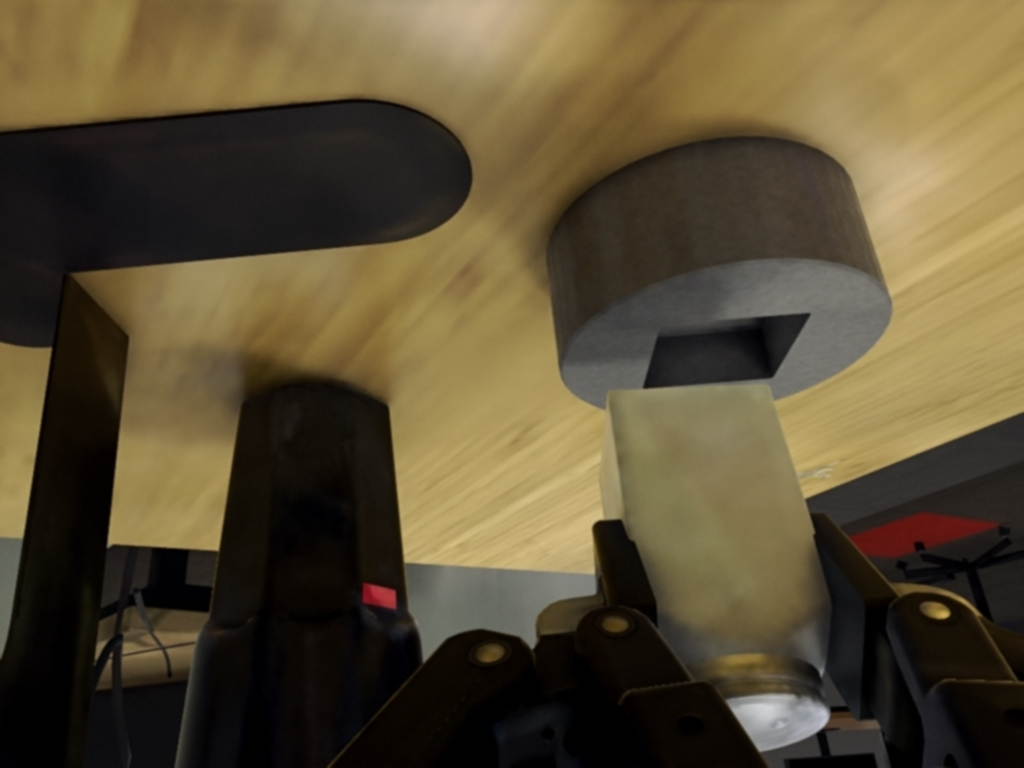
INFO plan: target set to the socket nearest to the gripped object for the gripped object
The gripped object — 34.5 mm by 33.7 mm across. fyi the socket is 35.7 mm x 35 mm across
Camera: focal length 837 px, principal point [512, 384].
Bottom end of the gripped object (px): [678, 433]
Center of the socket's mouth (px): [720, 353]
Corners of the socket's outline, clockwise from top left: [660, 324], [812, 312], [772, 378], [642, 389]
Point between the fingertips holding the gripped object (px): [707, 557]
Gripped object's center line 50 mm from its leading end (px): [722, 645]
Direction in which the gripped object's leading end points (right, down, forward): [-0.04, -0.76, 0.65]
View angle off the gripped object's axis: 54.0 degrees
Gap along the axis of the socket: 25.0 mm
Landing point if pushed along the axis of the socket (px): [660, 337]
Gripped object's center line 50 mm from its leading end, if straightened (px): [720, 663]
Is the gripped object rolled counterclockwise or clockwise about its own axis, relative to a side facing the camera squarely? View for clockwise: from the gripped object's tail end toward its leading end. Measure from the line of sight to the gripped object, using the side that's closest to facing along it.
Clockwise
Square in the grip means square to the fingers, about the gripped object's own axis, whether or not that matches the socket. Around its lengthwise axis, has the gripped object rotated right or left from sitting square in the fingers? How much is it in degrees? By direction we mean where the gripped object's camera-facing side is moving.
Right, 1.9 degrees
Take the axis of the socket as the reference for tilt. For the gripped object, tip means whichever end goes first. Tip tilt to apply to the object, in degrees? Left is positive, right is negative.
-1.8°
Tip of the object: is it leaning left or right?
Left.
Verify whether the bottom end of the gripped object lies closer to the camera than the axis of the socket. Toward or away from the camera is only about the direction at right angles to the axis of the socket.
Yes
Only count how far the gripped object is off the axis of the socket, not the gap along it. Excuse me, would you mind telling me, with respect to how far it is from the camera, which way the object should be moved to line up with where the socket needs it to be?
Farther from the camera
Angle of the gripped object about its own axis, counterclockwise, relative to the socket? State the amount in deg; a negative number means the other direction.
-0.6
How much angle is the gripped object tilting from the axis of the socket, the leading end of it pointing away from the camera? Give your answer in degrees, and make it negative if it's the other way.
15.0
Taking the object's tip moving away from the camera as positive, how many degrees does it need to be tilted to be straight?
-15.0°
